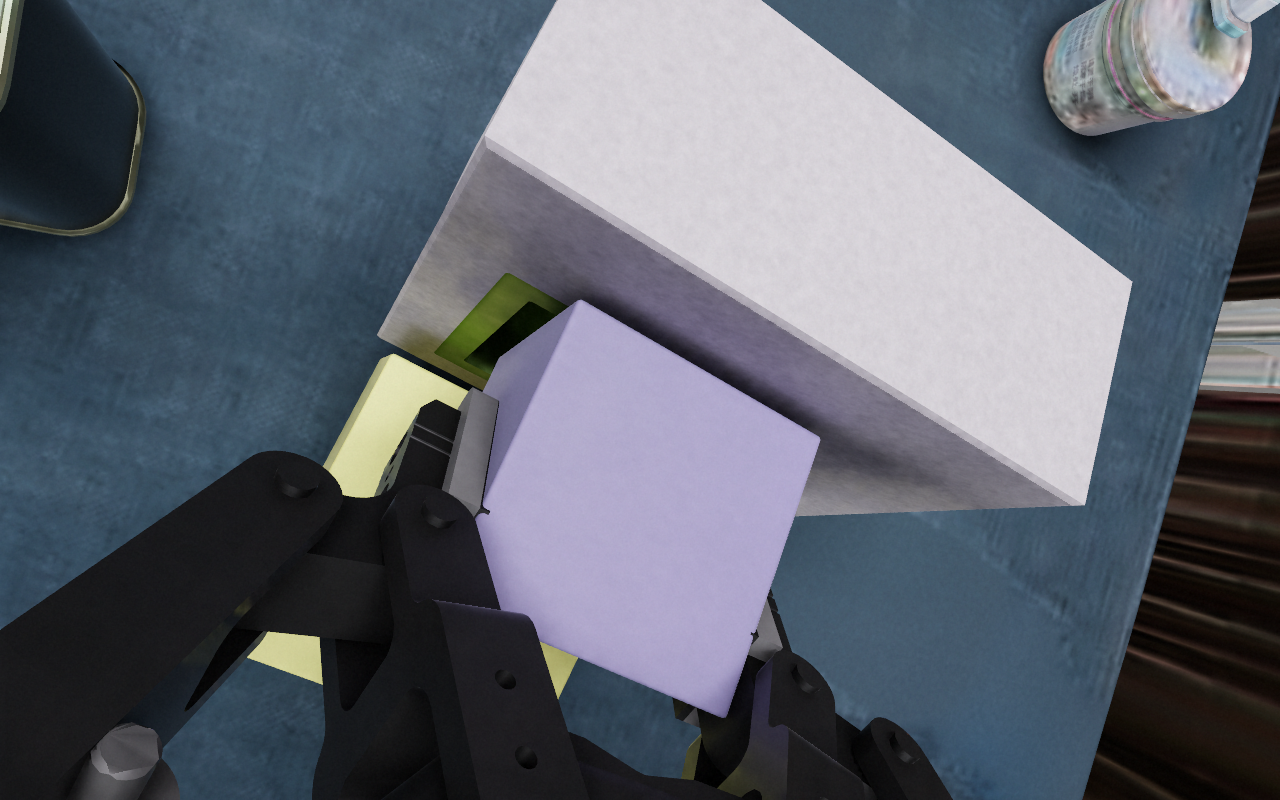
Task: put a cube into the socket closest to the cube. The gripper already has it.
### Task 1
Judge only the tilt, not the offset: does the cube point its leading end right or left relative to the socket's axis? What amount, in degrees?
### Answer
right, 0.3°

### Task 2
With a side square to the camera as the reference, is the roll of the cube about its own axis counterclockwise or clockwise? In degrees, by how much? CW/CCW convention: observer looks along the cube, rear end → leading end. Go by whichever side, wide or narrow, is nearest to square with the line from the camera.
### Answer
clockwise, 19.0°

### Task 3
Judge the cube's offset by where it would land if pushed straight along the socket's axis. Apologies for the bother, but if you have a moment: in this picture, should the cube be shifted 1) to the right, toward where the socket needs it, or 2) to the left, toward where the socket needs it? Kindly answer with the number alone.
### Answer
2

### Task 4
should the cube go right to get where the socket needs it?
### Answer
no

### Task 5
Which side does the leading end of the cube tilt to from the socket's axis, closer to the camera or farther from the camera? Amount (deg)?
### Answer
closer, 0.5°

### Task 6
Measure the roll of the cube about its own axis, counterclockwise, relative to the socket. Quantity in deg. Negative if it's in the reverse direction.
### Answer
-0.3

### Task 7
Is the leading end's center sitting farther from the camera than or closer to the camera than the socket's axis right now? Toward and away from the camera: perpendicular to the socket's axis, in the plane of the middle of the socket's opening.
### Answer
closer

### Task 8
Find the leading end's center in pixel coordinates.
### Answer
(646, 393)

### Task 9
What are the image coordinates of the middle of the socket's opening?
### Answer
(604, 395)

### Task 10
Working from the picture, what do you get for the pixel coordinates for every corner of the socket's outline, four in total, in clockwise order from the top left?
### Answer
(463, 360), (529, 300), (774, 437), (655, 460)

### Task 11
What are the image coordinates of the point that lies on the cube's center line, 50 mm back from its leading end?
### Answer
(541, 641)

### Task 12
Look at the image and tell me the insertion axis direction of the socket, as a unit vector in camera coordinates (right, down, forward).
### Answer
[0.36, -0.88, 0.31]

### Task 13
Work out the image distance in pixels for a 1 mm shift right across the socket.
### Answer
4.6

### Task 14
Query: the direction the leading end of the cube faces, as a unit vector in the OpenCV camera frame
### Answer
[0.37, -0.88, 0.30]

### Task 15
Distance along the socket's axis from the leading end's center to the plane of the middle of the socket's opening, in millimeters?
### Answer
3 mm
